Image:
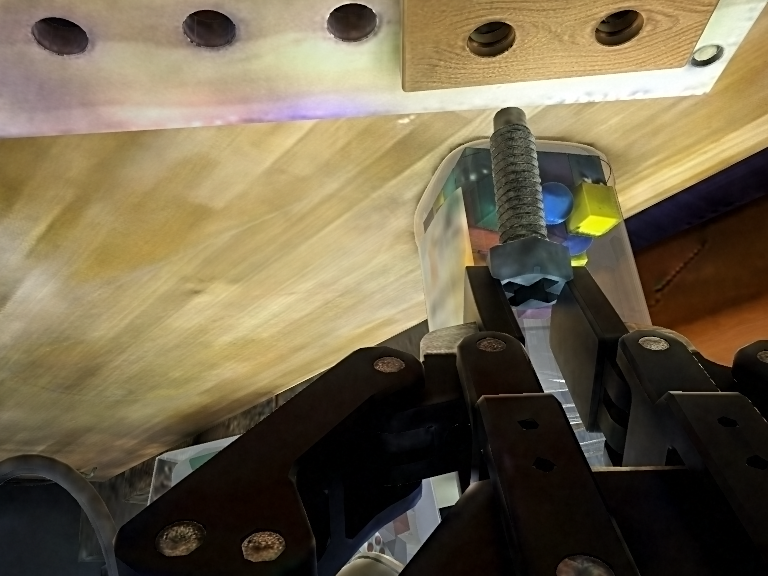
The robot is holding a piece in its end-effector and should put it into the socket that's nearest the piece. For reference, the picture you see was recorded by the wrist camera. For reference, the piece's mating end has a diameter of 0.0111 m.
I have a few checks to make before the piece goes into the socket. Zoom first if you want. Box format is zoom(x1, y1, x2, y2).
zoom(340, 0, 680, 340)
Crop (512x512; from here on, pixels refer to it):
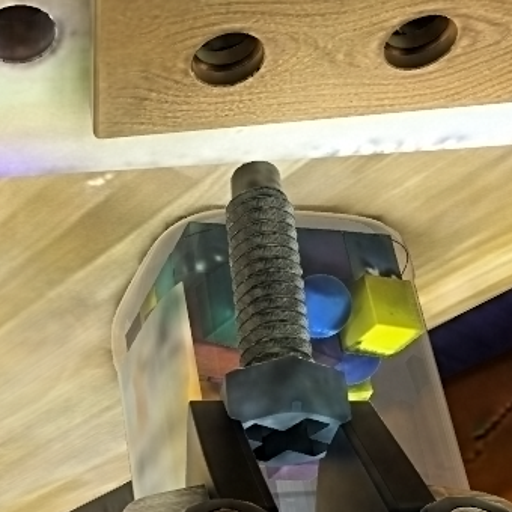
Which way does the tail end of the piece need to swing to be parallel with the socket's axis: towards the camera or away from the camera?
away
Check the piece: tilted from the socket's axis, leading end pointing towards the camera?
no
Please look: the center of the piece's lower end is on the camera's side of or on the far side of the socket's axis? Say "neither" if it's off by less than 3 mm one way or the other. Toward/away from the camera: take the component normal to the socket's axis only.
camera's side
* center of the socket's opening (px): x=228, y=60
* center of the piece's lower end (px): x=254, y=174
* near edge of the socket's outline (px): x=223, y=35
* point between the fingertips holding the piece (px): x=275, y=459
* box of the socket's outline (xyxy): [192, 33, 264, 86]
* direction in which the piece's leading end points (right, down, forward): [-0.01, -0.89, 0.45]
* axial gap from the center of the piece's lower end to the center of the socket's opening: 30.5 mm
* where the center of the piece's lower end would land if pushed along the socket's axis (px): x=226, y=40
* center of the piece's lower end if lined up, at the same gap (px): x=255, y=193
